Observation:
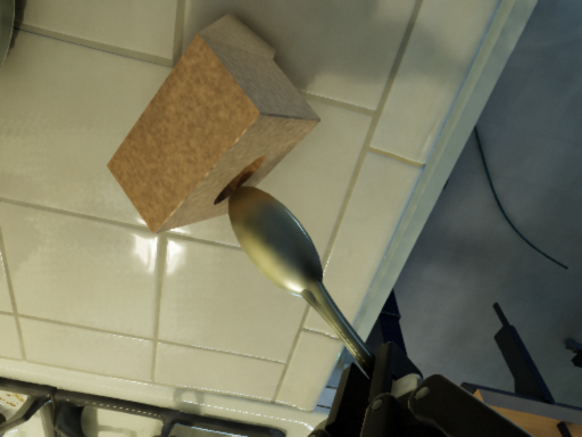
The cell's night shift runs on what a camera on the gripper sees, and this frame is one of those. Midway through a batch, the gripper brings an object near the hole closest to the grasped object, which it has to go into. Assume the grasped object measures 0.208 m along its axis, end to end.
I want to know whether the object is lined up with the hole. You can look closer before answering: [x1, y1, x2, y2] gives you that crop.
[120, 120, 430, 430]
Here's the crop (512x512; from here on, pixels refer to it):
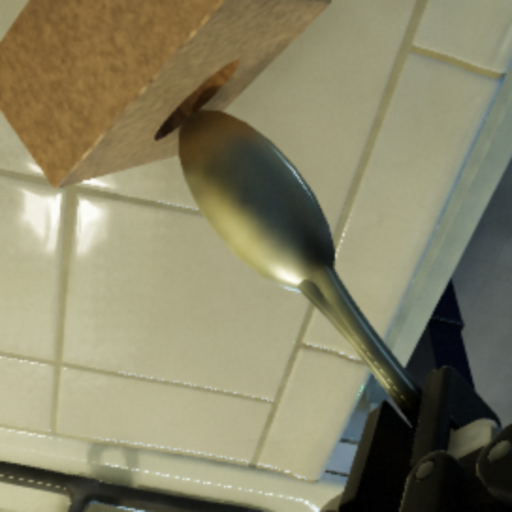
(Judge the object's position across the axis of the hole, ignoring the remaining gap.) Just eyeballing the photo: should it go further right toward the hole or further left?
It should go further right.
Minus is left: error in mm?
-4.5 mm
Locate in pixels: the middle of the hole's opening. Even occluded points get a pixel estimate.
[196, 101]
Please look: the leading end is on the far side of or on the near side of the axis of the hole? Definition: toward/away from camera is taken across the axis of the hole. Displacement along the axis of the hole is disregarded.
Far side
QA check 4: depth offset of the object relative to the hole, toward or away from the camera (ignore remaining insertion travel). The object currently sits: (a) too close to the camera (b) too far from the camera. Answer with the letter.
b
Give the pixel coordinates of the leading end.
[186, 116]
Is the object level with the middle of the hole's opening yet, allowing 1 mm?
Yes
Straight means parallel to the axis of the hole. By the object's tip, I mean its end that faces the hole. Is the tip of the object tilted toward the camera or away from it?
toward
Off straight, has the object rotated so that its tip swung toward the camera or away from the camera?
Toward the camera
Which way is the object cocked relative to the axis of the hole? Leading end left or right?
Left
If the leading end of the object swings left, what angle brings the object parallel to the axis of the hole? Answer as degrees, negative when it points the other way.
-2
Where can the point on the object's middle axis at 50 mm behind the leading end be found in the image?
[299, 259]
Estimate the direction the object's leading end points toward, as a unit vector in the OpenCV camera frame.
[-0.62, -0.78, 0.10]
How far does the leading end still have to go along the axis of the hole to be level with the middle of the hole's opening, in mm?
0.1 mm
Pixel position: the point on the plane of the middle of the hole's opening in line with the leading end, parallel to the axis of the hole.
[186, 116]
